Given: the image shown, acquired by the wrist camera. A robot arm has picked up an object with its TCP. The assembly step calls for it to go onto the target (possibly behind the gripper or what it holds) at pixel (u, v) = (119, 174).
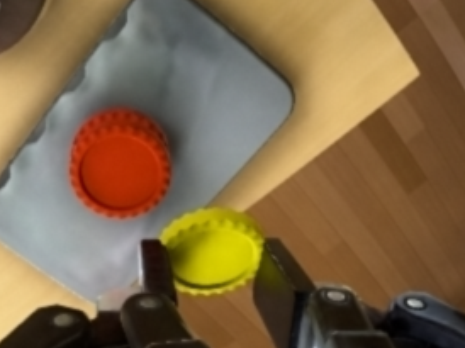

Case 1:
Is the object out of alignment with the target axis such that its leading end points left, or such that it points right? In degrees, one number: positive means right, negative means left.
-3
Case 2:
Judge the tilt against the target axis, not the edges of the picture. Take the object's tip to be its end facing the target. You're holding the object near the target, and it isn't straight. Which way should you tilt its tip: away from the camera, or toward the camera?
away
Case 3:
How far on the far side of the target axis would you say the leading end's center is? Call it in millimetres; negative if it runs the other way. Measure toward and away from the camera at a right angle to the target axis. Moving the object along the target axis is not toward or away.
15.6
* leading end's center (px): (209, 246)
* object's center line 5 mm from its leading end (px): (212, 258)
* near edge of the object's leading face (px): (211, 206)
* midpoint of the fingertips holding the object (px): (208, 265)
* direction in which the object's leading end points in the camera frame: [-0.06, -0.67, 0.74]
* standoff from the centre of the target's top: 19.9 mm
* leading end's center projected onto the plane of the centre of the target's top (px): (204, 214)
